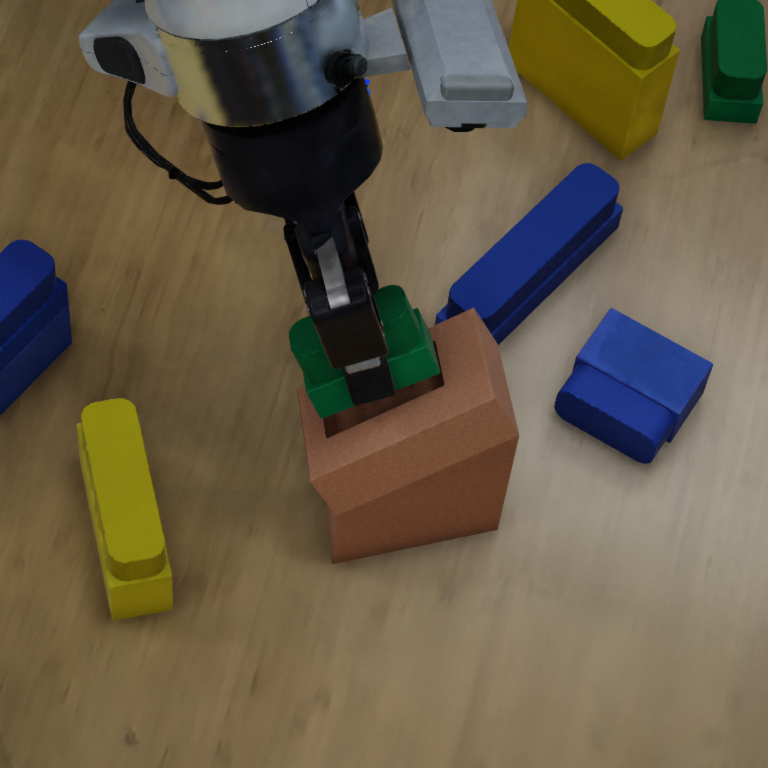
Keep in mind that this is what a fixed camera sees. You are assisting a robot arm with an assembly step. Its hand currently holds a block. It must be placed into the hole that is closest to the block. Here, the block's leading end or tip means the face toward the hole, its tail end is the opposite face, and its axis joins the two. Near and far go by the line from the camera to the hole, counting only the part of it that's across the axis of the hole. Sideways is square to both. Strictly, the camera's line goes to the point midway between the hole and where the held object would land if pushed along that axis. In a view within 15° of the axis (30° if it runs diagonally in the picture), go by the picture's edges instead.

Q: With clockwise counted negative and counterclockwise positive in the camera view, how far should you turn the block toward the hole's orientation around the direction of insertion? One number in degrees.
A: -2°
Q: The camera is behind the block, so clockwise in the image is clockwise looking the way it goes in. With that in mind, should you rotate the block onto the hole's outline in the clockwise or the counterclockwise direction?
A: Rotate it in the clockwise direction.
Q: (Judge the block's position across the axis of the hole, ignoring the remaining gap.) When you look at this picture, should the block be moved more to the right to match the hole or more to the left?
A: left
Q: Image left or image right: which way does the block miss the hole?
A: Image right
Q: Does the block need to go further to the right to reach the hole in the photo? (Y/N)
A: N
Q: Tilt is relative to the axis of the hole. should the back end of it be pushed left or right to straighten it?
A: left
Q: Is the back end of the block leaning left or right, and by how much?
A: Right, 7°
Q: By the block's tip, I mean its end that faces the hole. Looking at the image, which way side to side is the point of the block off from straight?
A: Left
